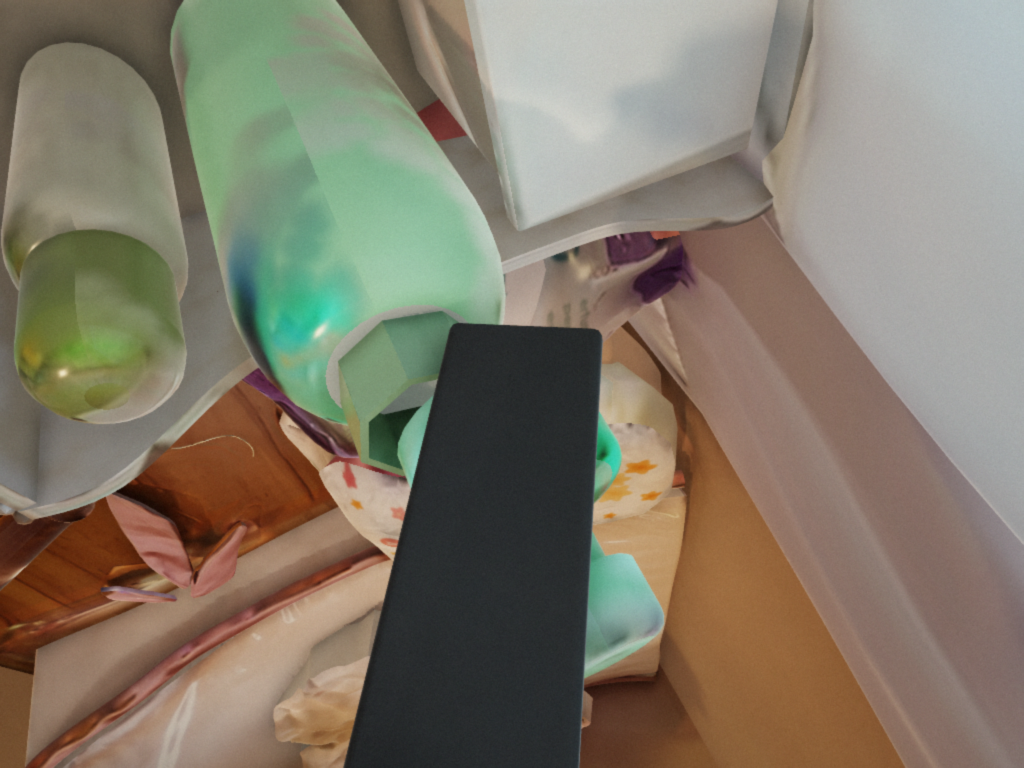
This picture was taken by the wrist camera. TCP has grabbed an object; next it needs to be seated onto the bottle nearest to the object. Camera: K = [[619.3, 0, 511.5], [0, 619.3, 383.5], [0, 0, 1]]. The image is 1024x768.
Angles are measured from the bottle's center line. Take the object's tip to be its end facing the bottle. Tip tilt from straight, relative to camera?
5° toward the camera.

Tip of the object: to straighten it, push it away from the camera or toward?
Away
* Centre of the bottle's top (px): (435, 425)
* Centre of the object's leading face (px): (490, 420)
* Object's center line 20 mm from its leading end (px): (540, 521)
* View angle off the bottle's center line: 55°
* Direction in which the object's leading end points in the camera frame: [-0.41, -0.75, 0.51]
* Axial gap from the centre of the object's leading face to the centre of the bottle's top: 0.4 cm
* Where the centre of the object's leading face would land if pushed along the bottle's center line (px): (481, 404)
